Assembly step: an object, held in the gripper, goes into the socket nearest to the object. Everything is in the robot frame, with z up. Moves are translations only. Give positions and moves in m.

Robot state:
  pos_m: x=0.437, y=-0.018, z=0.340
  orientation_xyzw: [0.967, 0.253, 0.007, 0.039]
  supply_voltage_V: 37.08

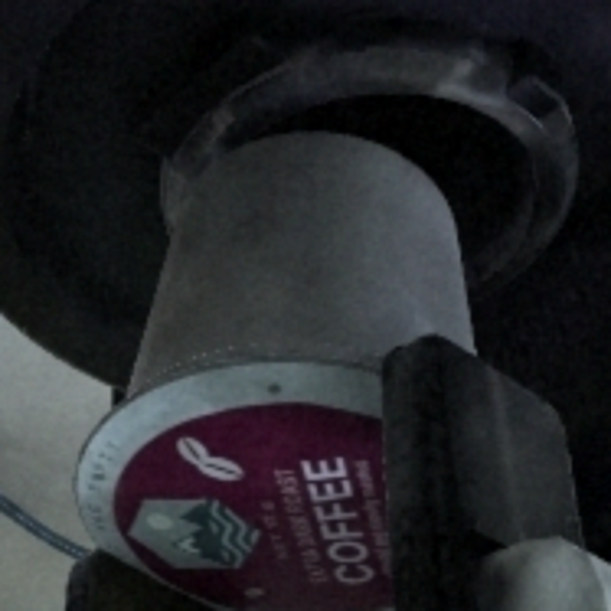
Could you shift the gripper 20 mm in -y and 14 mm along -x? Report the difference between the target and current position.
x=-0.014, y=-0.020, z=0.000
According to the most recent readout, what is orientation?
[0.967, 0.253, 0.007, 0.039]
